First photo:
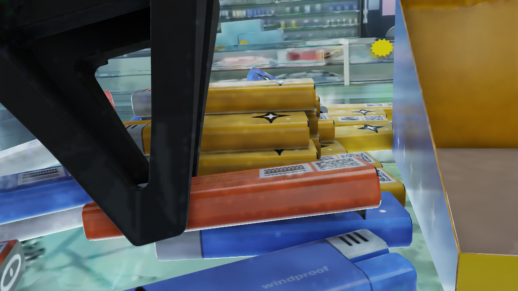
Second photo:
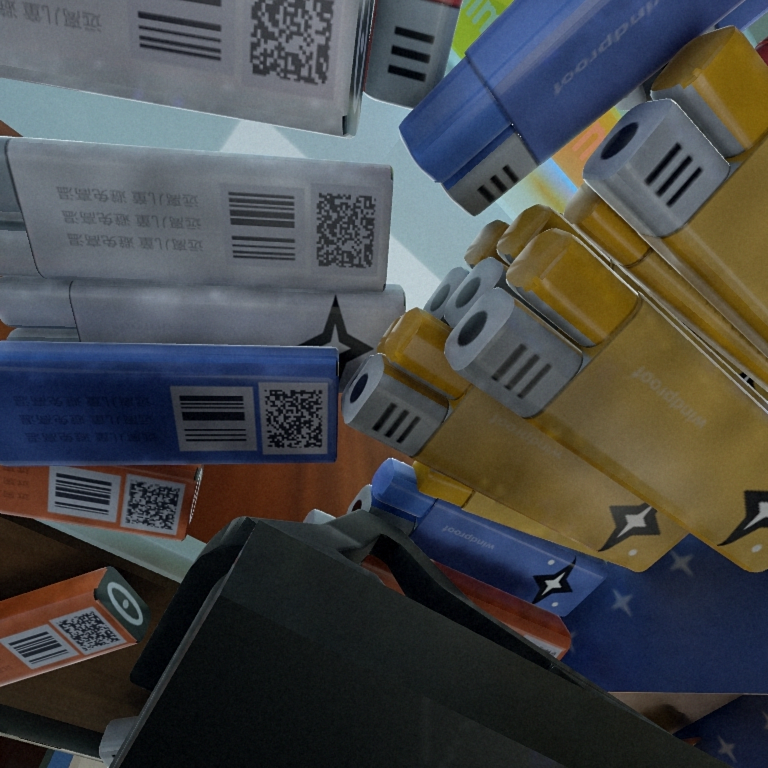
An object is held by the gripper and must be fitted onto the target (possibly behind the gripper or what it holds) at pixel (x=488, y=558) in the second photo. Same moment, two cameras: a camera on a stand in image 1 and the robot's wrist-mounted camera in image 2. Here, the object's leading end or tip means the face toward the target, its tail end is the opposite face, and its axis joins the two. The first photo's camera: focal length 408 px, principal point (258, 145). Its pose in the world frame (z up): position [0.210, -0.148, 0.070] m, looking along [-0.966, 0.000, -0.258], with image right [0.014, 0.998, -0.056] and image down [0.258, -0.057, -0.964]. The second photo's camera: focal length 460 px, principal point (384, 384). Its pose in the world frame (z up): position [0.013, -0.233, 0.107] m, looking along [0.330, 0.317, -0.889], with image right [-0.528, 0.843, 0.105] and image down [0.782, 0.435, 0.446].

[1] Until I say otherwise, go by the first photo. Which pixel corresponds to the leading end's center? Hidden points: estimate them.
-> (234, 216)

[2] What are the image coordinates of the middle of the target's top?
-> (280, 208)

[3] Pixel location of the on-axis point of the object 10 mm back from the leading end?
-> (230, 183)

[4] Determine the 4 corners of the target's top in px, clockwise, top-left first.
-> (166, 201), (389, 189), (413, 215), (151, 231)

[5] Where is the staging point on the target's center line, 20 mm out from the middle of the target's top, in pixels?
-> (277, 152)

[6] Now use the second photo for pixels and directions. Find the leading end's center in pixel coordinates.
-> (421, 593)

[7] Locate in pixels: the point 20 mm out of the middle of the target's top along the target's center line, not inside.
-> (512, 619)

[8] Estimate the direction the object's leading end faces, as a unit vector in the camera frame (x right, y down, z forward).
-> [-0.12, -0.29, 0.95]

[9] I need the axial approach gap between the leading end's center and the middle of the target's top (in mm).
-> 5.3 mm

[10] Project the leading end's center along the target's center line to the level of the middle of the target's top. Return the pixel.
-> (418, 578)

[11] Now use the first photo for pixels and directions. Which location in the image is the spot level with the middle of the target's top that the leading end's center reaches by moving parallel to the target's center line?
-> (236, 232)

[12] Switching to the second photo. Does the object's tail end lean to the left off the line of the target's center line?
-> No

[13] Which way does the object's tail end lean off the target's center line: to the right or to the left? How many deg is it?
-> Right, 4°

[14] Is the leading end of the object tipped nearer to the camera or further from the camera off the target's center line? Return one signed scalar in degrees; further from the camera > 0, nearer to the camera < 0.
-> 9

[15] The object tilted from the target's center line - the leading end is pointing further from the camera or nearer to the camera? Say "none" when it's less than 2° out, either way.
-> Further

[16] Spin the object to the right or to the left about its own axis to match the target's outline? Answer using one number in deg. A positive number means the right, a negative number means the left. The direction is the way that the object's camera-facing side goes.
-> 0

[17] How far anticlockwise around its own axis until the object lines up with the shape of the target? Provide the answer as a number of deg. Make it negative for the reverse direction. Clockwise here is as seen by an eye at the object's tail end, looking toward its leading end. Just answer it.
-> 0

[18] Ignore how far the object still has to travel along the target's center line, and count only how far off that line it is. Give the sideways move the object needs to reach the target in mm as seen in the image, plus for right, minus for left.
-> +21.5 mm

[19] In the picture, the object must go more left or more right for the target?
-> More right

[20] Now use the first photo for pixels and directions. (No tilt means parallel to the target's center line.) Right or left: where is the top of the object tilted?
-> left

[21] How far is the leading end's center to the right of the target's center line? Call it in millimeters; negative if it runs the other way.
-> -14.7

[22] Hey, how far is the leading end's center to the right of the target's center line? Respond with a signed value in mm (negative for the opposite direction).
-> -14.7
